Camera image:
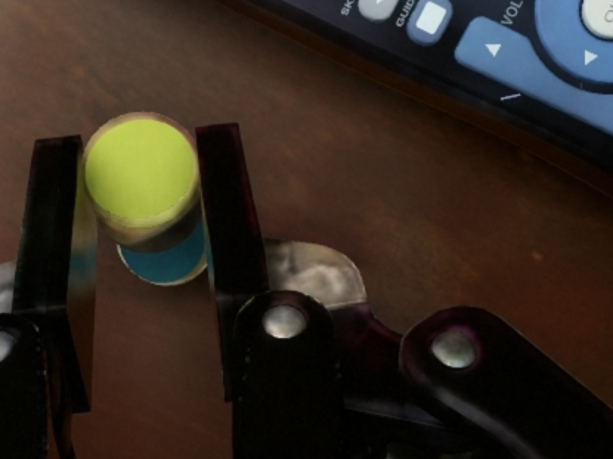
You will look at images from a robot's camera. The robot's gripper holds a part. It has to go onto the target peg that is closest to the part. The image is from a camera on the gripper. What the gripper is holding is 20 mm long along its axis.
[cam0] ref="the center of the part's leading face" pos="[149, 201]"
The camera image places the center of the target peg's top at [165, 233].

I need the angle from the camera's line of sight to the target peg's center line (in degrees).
4
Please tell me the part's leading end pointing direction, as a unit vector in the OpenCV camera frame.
[0.06, 0.31, 0.95]
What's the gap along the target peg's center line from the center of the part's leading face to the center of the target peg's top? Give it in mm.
Hard to tell from nearly end-on: roughly 0 to 17 mm. A side view would settle it.
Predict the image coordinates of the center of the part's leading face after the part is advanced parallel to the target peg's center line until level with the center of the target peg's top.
[152, 207]
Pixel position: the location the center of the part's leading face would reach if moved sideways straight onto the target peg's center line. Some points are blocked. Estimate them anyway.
[163, 229]
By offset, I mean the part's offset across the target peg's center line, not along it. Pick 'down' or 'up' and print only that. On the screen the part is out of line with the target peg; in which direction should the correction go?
down
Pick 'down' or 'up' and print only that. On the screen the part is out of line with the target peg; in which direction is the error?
up
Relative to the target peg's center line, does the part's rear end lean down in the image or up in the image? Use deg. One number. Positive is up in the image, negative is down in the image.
10
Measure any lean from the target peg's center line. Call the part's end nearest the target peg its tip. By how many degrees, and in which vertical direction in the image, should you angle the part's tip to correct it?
10° up
